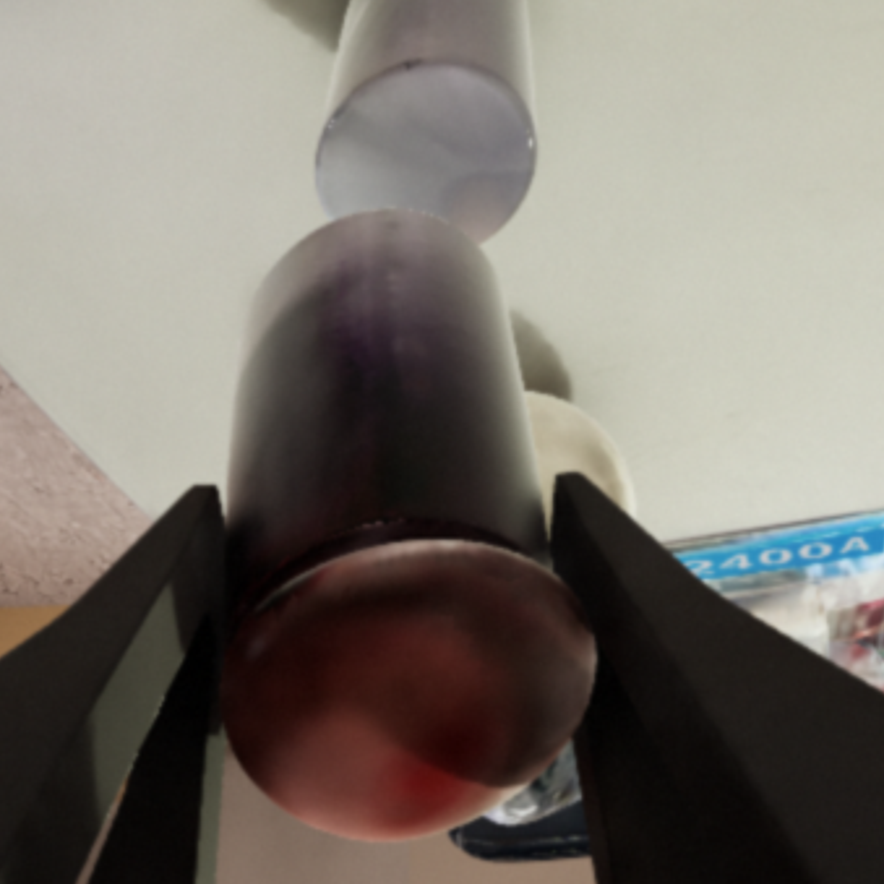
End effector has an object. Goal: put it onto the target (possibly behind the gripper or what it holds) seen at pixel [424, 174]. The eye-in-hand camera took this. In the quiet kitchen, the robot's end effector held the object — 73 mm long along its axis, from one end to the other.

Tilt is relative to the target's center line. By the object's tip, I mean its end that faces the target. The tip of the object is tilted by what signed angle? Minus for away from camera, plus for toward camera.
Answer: -18.1°
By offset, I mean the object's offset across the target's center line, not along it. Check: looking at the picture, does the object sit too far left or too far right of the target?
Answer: Too far left
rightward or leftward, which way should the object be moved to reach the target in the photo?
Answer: rightward
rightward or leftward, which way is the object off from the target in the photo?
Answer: leftward
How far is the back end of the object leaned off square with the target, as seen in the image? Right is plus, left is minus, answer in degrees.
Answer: 5.3°
